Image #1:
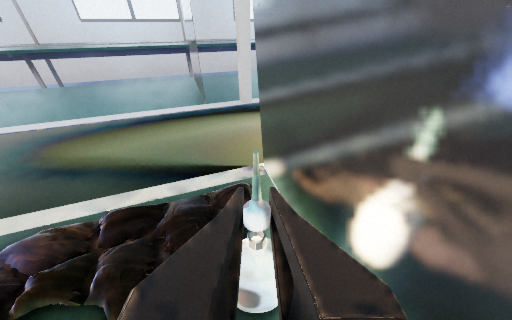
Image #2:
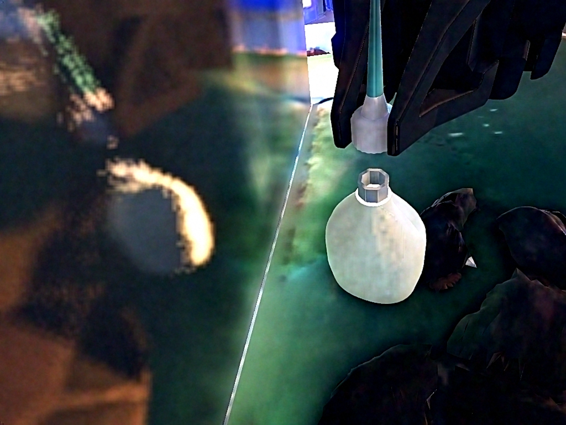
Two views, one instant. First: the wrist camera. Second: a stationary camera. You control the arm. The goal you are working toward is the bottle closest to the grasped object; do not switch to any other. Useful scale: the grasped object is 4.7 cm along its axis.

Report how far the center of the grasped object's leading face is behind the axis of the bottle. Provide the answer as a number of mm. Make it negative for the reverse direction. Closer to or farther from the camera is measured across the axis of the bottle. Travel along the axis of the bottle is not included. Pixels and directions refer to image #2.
+3

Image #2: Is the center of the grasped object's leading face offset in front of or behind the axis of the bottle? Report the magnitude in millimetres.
Behind, 3 mm
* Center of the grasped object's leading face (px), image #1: (256, 220)
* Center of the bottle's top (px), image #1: (256, 234)
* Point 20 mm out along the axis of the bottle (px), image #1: (256, 213)
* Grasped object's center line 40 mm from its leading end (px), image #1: (255, 164)
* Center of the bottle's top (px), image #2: (373, 178)
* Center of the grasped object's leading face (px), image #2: (374, 139)
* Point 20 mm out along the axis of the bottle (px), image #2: (372, 138)
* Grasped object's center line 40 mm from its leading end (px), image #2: (375, 21)
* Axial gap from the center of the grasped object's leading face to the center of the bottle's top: 17 mm
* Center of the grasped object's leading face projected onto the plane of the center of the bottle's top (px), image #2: (374, 174)
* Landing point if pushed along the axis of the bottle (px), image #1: (257, 238)

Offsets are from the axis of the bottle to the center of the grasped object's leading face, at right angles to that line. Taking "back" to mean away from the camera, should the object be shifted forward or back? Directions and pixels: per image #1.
back

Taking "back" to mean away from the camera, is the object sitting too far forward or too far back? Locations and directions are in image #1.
too far forward
